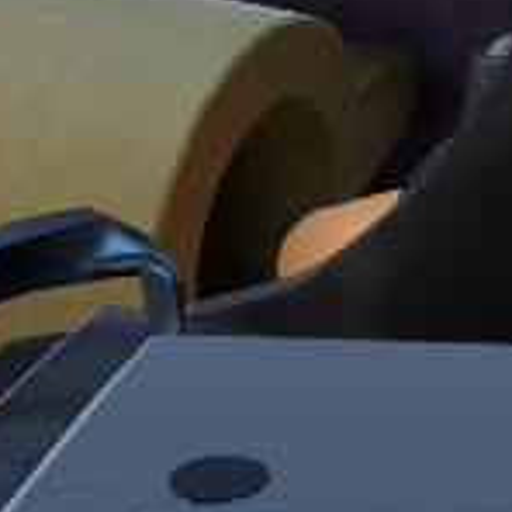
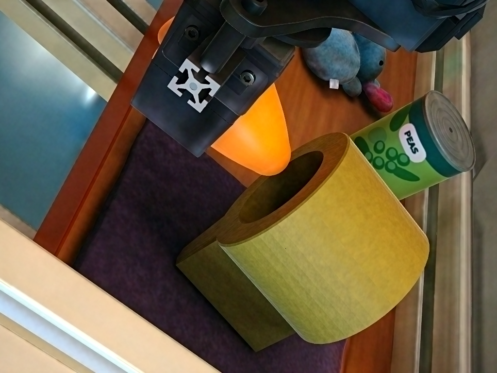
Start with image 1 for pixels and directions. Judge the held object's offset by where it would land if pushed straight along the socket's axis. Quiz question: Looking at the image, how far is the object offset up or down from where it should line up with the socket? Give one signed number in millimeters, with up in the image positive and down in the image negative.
-1.8 mm

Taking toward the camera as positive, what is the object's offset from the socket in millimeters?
4.1 mm

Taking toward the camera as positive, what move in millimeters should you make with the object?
-4.1 mm

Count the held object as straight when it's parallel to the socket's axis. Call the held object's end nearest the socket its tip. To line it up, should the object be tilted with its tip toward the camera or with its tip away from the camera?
Tilt it 6° with its tip toward the camera.

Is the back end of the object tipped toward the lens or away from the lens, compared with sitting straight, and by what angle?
Toward the lens, 6°

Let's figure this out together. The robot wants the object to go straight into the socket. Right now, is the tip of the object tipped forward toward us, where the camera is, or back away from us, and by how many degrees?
Back away from us, 6 degrees.

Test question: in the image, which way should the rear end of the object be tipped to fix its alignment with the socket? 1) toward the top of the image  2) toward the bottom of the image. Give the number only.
2

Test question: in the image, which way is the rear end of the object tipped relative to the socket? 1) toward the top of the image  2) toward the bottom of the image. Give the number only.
1
